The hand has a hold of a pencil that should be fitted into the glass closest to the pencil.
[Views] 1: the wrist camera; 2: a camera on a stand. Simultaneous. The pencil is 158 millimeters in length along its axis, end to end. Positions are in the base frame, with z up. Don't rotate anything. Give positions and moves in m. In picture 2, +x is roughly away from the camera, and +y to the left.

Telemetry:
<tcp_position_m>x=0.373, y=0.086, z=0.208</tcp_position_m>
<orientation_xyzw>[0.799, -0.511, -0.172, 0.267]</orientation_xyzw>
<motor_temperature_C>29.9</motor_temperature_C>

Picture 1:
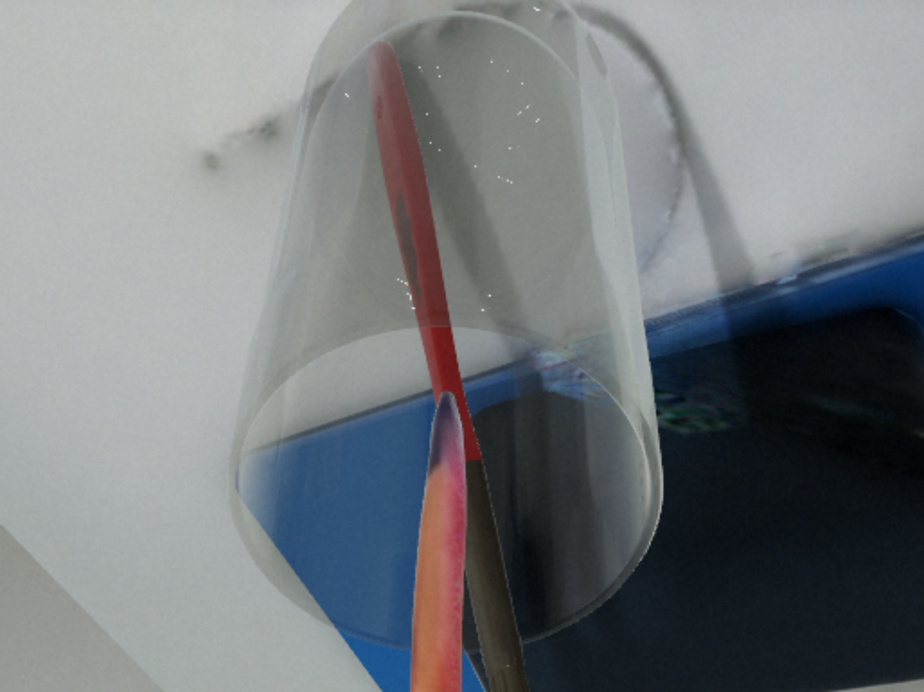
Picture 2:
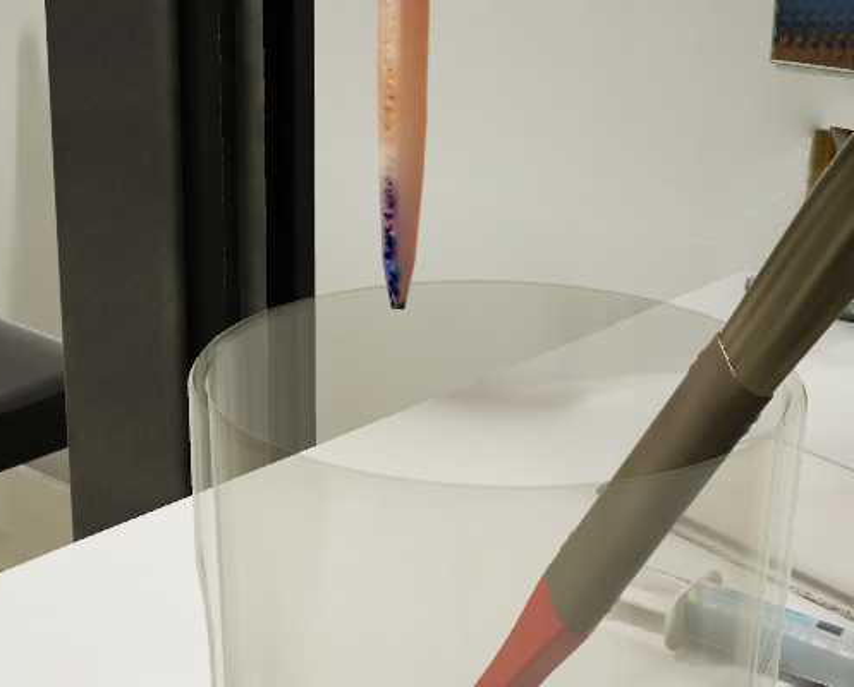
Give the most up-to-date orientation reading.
[0.799, -0.511, -0.172, 0.267]
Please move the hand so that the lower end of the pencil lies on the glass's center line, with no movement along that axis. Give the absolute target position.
x=0.348, y=0.074, z=0.208
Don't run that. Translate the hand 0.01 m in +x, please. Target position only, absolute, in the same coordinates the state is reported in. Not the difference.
x=0.383, y=0.086, z=0.208
